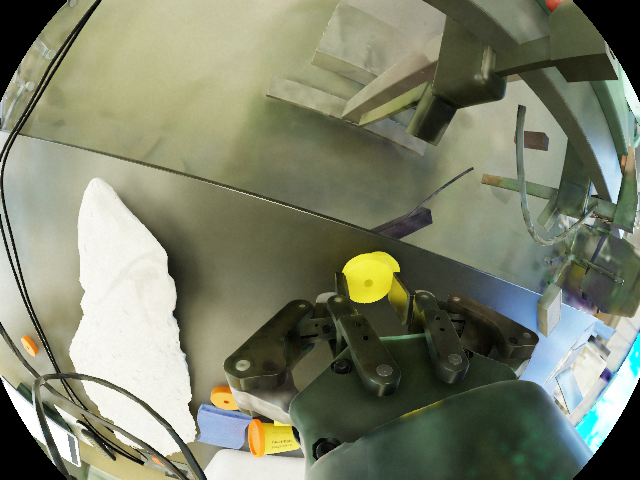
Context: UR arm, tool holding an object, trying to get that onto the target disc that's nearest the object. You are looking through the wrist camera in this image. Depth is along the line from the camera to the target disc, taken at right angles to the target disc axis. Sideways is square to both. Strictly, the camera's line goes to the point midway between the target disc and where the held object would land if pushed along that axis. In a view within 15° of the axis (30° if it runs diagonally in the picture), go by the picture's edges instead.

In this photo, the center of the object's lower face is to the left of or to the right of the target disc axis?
Left
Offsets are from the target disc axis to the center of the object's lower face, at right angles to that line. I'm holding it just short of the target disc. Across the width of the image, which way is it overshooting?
To the left.
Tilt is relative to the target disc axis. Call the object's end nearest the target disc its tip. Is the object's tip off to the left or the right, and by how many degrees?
The right, 11°
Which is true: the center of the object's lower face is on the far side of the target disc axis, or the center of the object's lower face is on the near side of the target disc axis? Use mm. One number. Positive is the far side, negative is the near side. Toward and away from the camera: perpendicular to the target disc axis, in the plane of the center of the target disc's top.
-15
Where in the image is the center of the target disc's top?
(380, 277)
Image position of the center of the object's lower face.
(366, 275)
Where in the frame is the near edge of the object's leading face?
(351, 258)
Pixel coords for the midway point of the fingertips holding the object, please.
(366, 283)
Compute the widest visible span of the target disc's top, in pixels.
46 px
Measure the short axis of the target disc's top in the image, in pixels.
37 px
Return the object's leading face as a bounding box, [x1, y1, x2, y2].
[341, 252, 390, 294]
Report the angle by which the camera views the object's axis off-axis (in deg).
34 degrees
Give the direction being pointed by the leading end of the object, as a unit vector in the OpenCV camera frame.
[-0.01, -0.41, 0.91]
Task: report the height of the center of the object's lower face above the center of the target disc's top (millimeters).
7 mm
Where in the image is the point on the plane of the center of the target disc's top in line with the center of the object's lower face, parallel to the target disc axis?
(362, 271)
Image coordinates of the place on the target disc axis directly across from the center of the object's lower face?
(383, 281)
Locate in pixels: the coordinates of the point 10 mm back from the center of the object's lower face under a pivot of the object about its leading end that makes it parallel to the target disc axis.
(370, 281)
